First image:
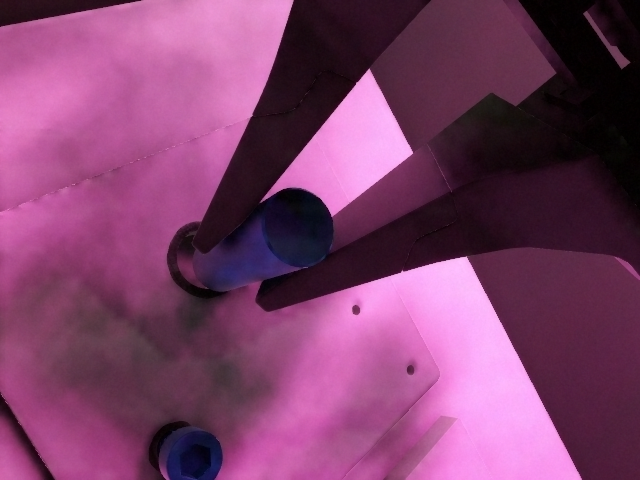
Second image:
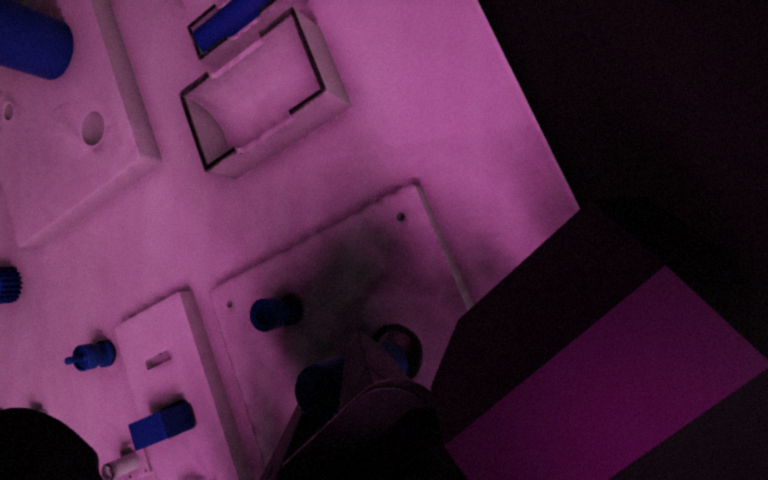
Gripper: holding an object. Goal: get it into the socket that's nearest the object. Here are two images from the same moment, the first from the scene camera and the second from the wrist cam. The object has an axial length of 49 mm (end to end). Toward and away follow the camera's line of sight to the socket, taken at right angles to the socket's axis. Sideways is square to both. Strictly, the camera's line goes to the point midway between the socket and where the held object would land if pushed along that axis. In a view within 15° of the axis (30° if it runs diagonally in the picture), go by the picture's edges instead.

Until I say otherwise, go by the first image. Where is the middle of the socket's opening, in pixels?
[207, 258]
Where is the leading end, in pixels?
[220, 263]
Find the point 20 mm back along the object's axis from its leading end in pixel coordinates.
[245, 251]
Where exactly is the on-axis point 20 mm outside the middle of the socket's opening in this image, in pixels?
[232, 244]
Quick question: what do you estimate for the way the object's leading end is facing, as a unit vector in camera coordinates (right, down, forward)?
[-0.49, 0.19, 0.85]
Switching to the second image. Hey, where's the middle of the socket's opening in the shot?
[395, 353]
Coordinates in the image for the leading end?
[388, 362]
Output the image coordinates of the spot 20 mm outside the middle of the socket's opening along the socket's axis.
[372, 364]
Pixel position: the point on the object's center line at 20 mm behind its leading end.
[364, 372]
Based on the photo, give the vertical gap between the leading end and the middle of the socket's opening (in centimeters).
0.2
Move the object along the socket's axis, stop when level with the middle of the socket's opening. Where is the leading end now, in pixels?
[390, 361]
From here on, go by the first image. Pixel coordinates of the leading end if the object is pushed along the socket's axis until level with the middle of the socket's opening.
[218, 264]
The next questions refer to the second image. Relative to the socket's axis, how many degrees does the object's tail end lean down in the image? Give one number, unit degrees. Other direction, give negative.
-1.7
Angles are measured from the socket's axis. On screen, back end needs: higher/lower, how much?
Lower, 1.7°
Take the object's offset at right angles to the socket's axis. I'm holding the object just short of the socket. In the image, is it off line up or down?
down
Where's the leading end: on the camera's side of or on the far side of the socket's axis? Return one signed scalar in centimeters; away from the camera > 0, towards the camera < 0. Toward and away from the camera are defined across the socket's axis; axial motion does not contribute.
0.3
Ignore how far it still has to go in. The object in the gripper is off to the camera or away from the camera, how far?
Away from the camera, 3 mm.
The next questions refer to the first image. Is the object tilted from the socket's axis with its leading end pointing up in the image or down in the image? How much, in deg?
0.1° up
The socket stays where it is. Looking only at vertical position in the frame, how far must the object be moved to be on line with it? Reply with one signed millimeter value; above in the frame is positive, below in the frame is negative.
+3 mm
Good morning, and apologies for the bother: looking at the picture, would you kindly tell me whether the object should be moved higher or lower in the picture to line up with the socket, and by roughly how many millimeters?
Higher, by 3 mm
